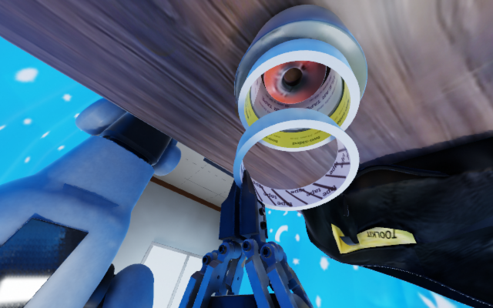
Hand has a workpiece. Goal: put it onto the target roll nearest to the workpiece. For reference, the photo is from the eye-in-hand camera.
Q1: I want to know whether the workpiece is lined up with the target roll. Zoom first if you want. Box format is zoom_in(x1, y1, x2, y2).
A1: zoom_in(200, 10, 450, 260)
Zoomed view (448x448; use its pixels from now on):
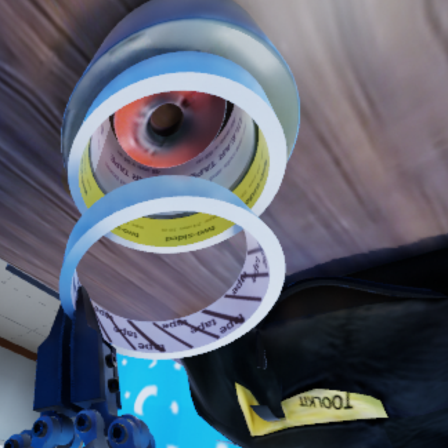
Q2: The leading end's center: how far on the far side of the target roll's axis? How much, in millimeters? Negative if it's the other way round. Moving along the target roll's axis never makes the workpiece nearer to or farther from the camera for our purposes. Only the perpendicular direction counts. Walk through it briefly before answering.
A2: Leading end at (157, 266), target roll at (164, 188)
Gap along the axis ≈ 22.2 mm
Pushed straight on, it lands at (159, 236)
Its miss has a component of 47.8 px farther from the camera
Scale that way ≈ 1.46 px/mm
Offset = 47.8 / 1.46 = 32.7 mm
Answer: 32.7
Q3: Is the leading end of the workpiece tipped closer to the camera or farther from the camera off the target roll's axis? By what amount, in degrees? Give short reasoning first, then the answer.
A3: Leading end at (157, 266)
20 mm back along its center line: (163, 293)
If it were straight, that would be at (155, 300)
The difference has a component of 5.5 px closer to the camera
At about 1.14 px/mm, that's 5.5 / 1.14 = 4.8 mm
Its tail end leans asin(4.8 / 20) = 14° that way, so its leading end points farther from the camera
Answer: farther, 14°
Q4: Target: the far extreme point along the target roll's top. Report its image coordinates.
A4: (159, 253)
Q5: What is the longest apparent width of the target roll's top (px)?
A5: 223 px
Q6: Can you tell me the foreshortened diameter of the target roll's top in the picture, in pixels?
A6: 178 px
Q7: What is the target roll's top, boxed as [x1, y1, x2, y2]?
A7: [67, 72, 286, 252]
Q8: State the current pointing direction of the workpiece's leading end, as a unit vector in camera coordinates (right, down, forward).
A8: [0.07, -0.59, 0.81]
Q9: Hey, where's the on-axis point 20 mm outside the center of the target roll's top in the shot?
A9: (162, 216)
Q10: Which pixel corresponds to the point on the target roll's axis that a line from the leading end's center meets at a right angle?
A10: (162, 219)
